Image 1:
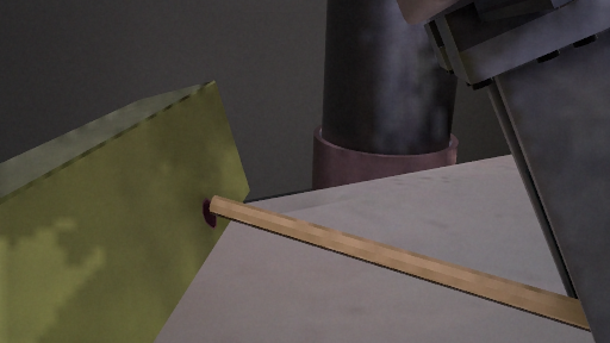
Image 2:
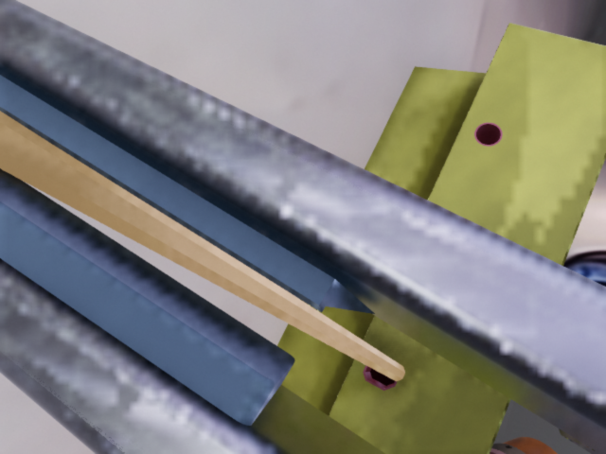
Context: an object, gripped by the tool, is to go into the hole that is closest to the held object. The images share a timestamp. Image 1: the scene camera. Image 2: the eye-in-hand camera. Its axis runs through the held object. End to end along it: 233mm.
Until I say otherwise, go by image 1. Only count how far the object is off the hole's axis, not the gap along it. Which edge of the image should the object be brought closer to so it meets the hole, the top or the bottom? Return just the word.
bottom
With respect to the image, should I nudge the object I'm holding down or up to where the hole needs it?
down
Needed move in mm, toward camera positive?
-2.9 mm
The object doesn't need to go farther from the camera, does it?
Yes, it does.
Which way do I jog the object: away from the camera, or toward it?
away
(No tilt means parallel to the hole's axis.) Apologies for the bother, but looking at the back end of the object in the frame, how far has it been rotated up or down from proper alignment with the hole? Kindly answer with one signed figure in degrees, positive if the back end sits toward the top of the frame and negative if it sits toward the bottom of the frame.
-28°
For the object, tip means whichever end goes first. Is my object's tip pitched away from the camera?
No.
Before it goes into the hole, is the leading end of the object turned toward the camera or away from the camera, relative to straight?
toward
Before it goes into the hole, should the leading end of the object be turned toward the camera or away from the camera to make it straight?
away
